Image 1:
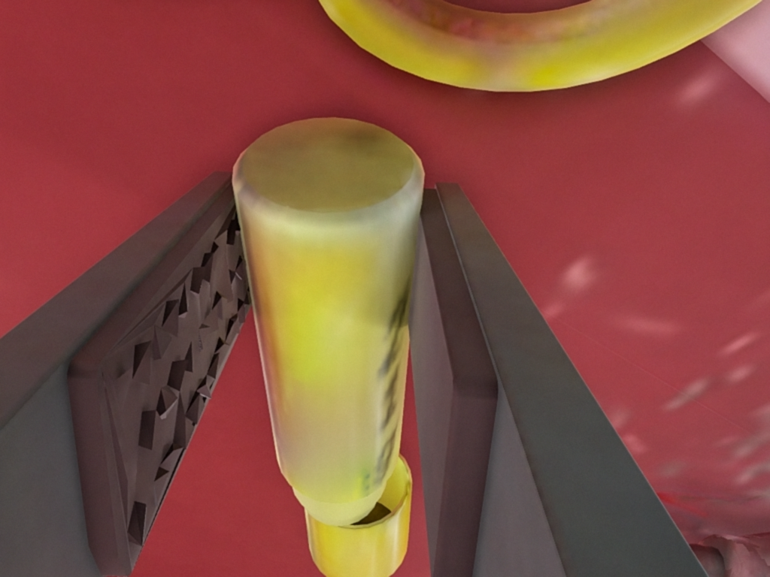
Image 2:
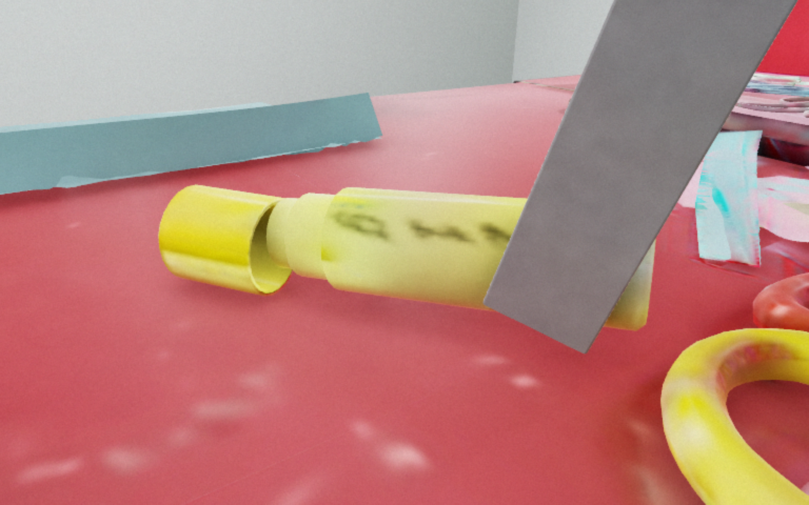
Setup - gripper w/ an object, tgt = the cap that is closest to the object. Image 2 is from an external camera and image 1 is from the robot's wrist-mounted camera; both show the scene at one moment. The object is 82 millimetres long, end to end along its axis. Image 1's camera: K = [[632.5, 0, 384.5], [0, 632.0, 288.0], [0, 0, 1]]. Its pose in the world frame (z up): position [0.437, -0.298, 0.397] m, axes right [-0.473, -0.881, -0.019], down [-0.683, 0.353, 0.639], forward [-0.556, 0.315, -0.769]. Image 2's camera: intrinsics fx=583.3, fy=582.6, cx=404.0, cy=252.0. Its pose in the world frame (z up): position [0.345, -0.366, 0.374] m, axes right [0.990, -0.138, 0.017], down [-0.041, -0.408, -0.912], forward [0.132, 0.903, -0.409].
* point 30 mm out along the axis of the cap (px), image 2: (390, 268)
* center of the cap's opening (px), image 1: (357, 480)
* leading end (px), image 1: (339, 487)
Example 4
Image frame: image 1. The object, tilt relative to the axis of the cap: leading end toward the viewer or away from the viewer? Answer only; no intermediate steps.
away
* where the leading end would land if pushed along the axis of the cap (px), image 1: (340, 490)
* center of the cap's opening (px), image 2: (275, 247)
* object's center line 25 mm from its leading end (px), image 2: (380, 242)
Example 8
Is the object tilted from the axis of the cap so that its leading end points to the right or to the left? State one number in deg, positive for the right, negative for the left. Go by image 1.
-1
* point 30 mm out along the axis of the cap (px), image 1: (355, 390)
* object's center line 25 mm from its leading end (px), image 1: (337, 421)
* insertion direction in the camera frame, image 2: [-0.93, -0.16, 0.32]
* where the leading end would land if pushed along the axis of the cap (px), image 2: (283, 232)
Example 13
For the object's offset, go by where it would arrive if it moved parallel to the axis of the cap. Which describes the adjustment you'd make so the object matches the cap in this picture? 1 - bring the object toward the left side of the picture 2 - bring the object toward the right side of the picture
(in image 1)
2
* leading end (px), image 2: (287, 232)
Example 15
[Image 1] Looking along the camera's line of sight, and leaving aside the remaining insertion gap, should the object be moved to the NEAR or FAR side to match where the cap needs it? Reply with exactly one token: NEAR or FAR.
FAR
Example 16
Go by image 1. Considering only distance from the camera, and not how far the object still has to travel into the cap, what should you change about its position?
Move it farther from the camera
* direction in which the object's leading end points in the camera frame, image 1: [-0.03, 0.72, 0.70]
